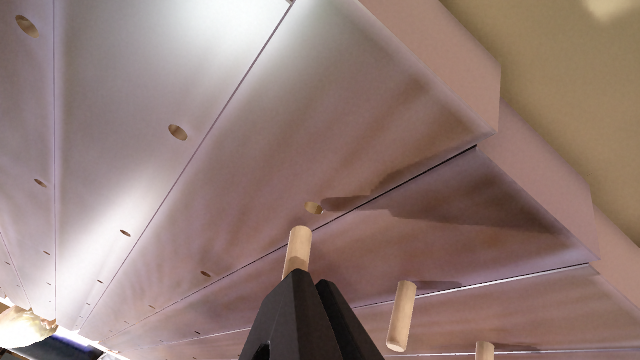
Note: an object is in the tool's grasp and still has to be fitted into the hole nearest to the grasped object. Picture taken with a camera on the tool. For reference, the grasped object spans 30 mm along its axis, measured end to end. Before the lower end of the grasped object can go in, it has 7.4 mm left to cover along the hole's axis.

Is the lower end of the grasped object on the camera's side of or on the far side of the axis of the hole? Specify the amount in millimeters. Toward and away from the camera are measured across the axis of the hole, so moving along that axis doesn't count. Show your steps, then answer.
Leading end at (301, 230), hole at (313, 208)
Gap along the axis ≈ 7.4 mm
Pushed straight in, it lands at (311, 208)
Its miss has a component of 0.9 px away from the camera
Scale that way ≈ 2.0 px/mm
Offset = 0.9 / 2.0 = 0.4 mm
So: Far side, 0.4 mm
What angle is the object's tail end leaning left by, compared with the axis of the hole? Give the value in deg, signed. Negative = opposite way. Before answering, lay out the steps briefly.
Leading end at (301, 230)
10 mm back along its center line: (296, 265)
If it were straight, that would be at (287, 263)
The difference has a component of 9.1 px right
At about 4.13 px/mm, that's 9.1 / 4.13 = 2.2 mm
Its tail end leans asin(2.2 / 10) = 13° that way, so its leading end points left
So: -13
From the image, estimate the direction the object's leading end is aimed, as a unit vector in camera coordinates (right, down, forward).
[0.10, -0.77, 0.63]
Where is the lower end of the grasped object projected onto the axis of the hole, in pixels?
(303, 230)
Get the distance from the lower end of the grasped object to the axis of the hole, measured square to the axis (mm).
0.7 mm
